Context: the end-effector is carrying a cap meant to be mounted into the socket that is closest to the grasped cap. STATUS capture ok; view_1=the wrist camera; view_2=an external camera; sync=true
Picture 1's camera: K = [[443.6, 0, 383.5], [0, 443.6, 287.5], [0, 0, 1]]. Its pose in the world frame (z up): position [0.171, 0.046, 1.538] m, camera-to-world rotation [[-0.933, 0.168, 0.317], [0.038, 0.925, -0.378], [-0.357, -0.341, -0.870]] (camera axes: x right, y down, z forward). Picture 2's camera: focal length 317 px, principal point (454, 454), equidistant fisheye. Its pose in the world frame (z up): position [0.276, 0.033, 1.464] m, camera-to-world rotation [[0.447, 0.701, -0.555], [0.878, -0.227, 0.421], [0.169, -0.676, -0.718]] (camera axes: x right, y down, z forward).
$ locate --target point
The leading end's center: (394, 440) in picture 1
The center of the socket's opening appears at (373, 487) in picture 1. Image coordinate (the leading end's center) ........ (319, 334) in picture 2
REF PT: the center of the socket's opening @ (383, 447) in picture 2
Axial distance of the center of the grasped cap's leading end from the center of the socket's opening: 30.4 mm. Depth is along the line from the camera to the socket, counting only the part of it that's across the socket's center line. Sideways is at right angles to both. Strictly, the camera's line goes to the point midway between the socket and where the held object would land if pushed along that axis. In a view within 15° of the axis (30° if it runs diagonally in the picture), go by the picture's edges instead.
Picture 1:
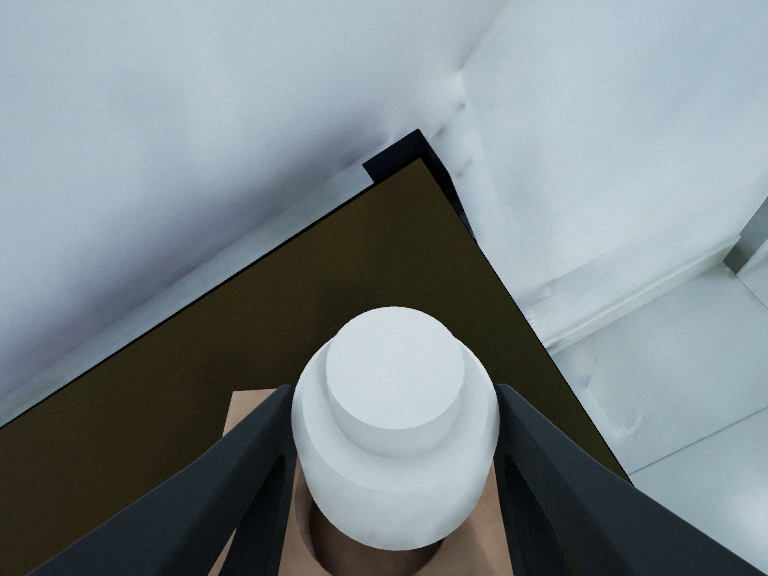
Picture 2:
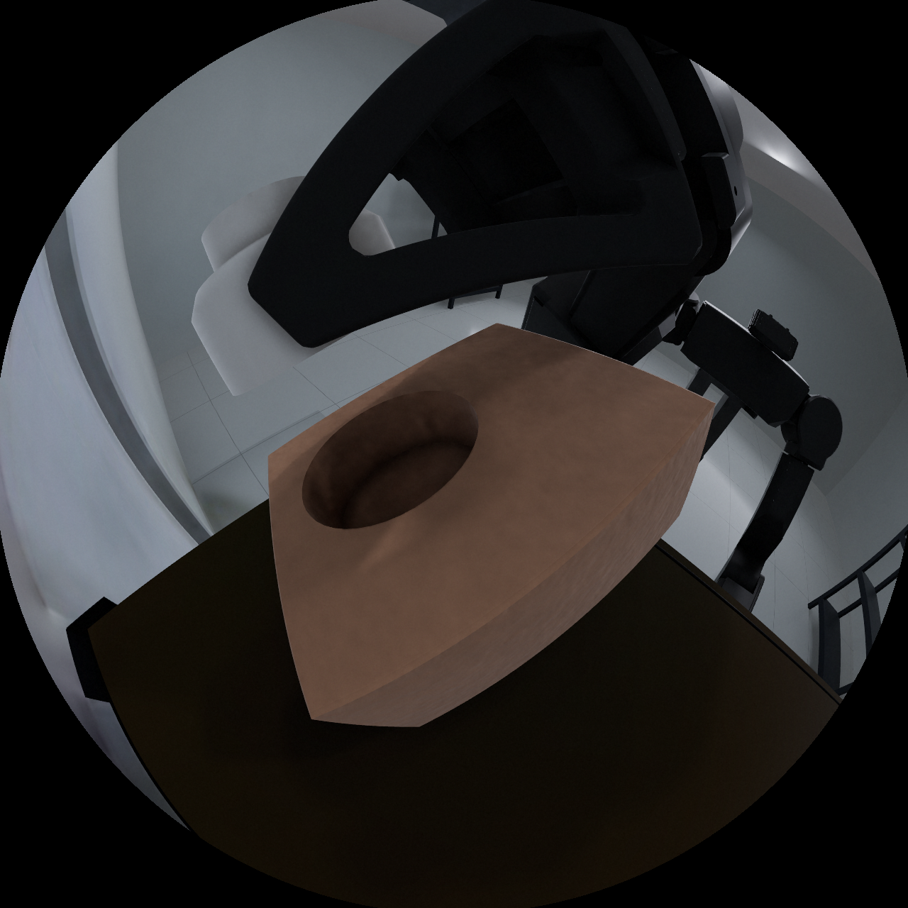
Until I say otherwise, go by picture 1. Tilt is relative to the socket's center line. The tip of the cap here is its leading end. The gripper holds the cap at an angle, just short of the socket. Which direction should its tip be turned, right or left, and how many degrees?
Right, 3 degrees

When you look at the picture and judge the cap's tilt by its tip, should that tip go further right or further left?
The tip should go further right.
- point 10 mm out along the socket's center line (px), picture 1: (370, 474)
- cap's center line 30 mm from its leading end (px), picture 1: (393, 371)
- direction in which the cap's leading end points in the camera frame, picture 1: [0.03, 0.69, 0.72]
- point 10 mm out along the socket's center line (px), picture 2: (365, 416)
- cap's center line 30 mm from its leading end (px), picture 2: (264, 221)
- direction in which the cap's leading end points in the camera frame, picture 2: [0.32, 0.73, 0.60]
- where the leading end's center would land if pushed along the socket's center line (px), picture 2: (374, 433)
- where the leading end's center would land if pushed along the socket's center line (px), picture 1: (401, 486)
